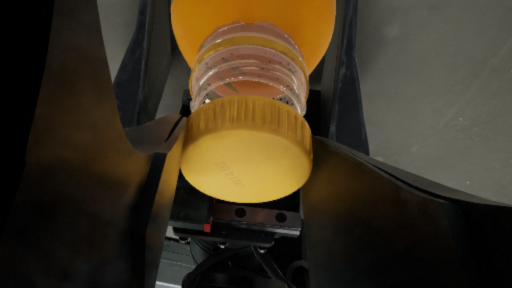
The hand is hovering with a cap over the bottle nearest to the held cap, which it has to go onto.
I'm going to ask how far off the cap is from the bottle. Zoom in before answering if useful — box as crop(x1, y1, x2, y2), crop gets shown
crop(140, 40, 350, 250)
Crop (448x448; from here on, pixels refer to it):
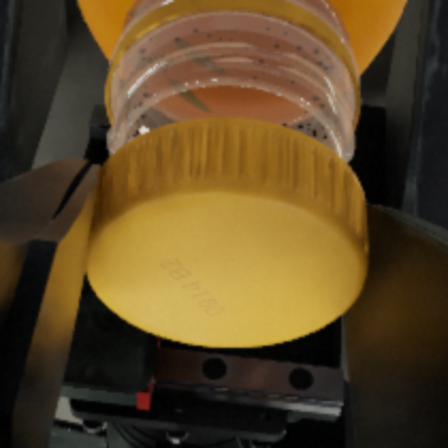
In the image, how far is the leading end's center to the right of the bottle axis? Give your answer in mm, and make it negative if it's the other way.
0
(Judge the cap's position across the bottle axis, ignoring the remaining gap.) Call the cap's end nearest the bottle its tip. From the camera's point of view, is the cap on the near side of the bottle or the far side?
The far side.
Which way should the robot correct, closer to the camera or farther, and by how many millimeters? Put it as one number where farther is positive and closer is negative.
-5 mm
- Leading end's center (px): [228, 213]
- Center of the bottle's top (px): [229, 166]
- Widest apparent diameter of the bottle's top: 237 px
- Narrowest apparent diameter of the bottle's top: 159 px
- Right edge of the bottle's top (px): [347, 173]
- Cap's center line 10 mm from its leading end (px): [225, 268]
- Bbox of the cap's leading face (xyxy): [91, 116, 365, 288]
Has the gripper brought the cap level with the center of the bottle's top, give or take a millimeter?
No
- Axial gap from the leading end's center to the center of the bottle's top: 5 mm
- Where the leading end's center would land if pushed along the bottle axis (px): [229, 189]
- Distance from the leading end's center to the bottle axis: 5 mm
